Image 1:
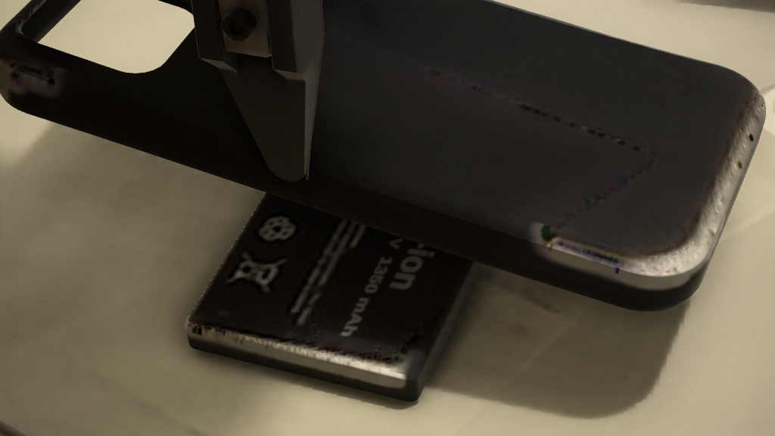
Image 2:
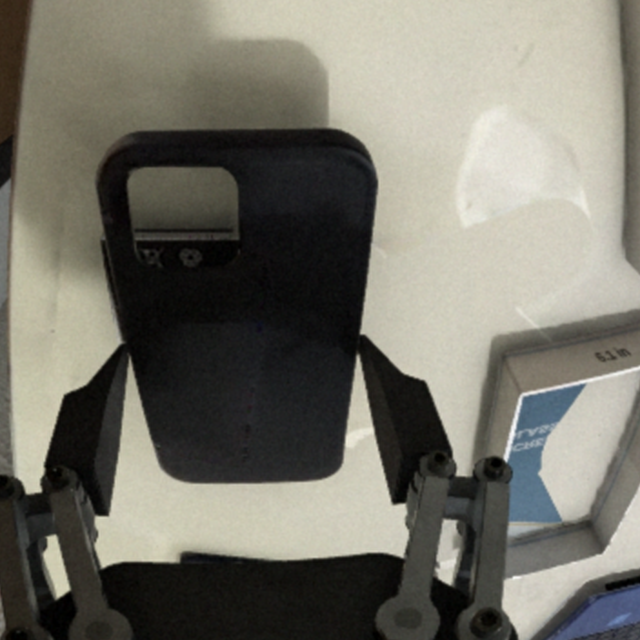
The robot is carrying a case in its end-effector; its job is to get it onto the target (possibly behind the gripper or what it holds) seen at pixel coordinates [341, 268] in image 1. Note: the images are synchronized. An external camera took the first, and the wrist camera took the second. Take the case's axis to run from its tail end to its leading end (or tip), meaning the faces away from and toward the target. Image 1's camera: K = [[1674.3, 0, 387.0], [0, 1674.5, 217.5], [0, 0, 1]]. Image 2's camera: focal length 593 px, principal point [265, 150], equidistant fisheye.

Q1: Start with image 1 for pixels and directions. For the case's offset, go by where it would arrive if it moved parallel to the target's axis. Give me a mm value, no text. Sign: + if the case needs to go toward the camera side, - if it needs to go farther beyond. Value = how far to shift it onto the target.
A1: 24.3

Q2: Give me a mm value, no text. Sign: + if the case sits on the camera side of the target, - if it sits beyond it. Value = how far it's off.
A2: -24.3

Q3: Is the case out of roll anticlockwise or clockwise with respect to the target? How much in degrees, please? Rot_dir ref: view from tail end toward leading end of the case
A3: 0 degrees

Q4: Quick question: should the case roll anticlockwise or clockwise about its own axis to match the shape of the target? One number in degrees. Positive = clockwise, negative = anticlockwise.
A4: 0

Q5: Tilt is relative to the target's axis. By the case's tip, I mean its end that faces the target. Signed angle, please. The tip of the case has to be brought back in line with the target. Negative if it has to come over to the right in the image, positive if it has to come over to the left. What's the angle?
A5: -9°

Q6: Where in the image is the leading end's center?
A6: [377, 111]

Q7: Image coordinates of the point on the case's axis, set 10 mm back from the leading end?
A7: [381, 74]

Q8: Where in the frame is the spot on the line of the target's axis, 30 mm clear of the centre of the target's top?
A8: [328, 163]

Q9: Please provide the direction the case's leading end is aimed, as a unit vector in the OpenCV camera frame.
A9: [-0.09, 0.74, 0.67]

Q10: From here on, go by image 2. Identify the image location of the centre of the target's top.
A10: [174, 300]

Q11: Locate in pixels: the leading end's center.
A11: [244, 339]

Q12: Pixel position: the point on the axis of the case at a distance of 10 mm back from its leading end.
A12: [244, 361]

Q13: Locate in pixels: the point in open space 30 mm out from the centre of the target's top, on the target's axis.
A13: [161, 351]

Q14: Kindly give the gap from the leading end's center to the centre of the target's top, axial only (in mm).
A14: 22.9 mm

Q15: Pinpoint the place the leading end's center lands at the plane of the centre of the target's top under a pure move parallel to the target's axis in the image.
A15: [247, 300]

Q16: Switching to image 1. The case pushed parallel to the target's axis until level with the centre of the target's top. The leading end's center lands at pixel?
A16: [384, 189]

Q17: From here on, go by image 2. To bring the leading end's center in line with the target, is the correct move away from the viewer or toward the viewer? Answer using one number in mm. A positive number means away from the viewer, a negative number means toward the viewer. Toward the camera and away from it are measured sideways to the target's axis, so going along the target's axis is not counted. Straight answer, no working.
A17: 5.6

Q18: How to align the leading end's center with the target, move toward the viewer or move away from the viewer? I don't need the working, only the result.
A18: Away
